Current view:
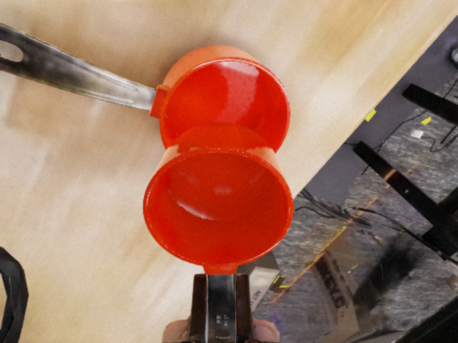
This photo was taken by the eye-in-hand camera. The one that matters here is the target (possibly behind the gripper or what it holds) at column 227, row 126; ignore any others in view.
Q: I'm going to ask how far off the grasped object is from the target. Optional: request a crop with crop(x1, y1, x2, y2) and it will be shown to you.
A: crop(90, 0, 360, 270)
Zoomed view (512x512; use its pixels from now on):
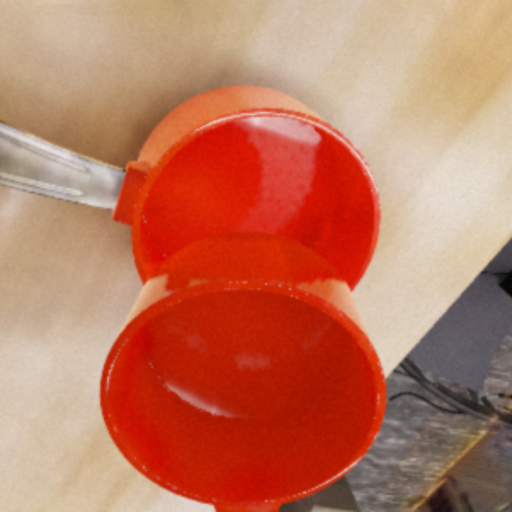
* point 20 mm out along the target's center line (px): (276, 273)
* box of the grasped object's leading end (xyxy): [136, 229, 357, 420]
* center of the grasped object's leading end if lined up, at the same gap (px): (279, 279)
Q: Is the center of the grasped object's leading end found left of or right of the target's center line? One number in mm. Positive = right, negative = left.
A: -13.2
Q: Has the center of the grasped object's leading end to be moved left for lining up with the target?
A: no
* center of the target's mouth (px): (260, 239)
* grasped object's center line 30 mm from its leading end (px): (244, 402)
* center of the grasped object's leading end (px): (246, 334)
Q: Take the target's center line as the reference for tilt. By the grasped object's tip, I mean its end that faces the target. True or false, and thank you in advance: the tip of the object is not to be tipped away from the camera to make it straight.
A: True
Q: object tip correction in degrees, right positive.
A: -9.3
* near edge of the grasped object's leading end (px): (208, 234)
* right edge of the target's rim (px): (372, 196)
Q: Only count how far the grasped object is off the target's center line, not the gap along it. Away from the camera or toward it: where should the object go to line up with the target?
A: Toward it
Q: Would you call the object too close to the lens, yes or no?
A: No
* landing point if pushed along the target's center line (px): (232, 290)
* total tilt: 12.5 degrees
